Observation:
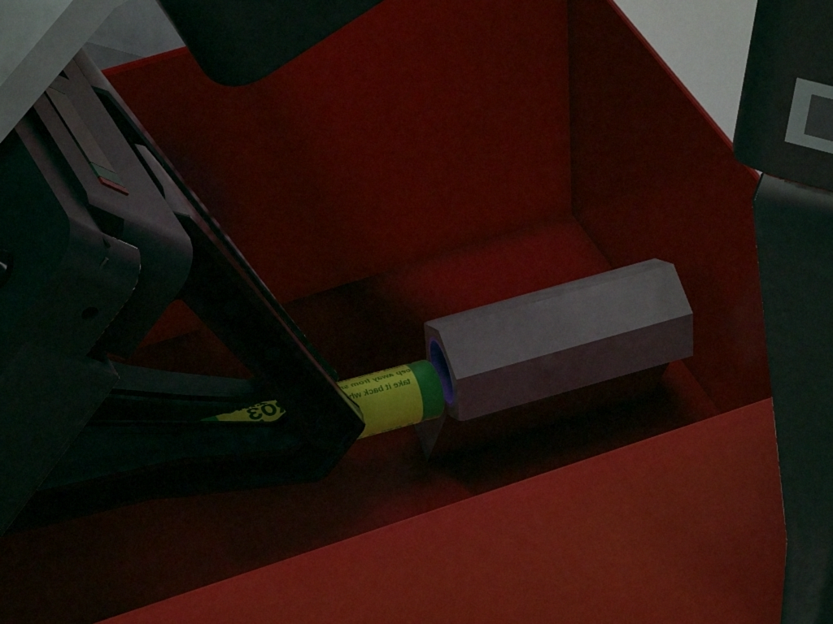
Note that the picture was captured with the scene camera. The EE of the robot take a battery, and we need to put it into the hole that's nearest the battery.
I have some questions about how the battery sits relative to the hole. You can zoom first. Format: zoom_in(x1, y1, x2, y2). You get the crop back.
zoom_in(330, 290, 500, 460)
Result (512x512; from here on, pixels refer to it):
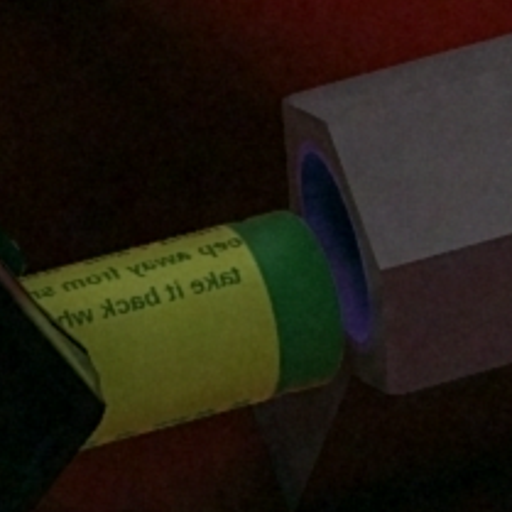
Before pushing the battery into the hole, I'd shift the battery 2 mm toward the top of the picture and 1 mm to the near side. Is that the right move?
Not yet. Swing the battery's back end 7° to the far side, pivoting on its leading end. Then make that move, and guide it straight in.
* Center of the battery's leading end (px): (327, 290)
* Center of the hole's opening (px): (335, 246)
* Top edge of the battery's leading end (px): (304, 204)
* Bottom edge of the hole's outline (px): (362, 342)
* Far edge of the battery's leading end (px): (298, 298)
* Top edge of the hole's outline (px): (308, 151)
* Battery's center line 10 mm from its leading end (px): (168, 332)
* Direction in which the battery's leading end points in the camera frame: [0.91, -0.23, 0.34]
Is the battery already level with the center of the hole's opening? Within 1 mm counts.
Yes
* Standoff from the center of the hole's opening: 1 mm
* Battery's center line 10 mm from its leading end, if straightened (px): (163, 336)
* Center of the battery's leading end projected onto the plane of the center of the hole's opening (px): (340, 286)
